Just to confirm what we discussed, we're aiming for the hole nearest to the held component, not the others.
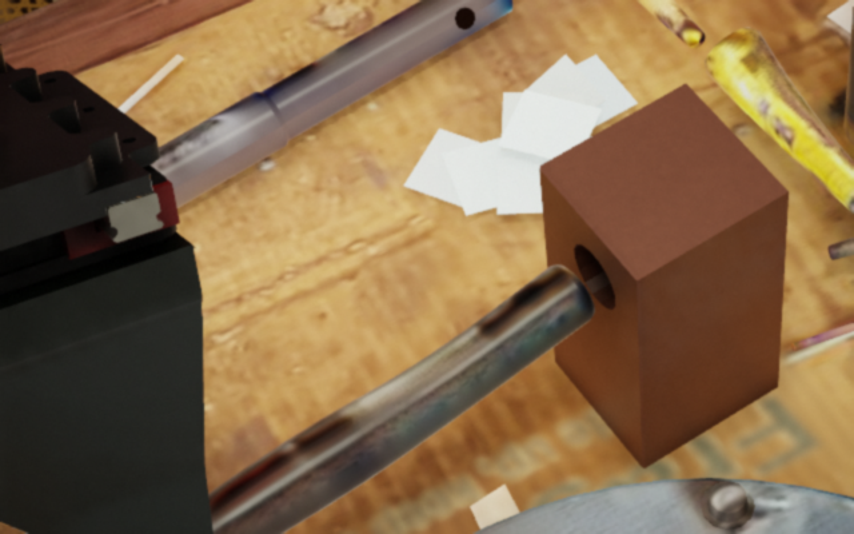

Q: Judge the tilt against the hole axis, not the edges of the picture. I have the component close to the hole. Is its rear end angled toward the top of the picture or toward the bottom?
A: Bottom
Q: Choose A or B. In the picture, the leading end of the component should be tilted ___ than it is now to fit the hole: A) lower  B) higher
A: A
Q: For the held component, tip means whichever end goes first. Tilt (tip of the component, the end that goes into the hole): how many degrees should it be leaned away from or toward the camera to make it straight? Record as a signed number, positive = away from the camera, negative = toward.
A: -2°
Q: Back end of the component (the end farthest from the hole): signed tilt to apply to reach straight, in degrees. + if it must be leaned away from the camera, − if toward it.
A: 2°
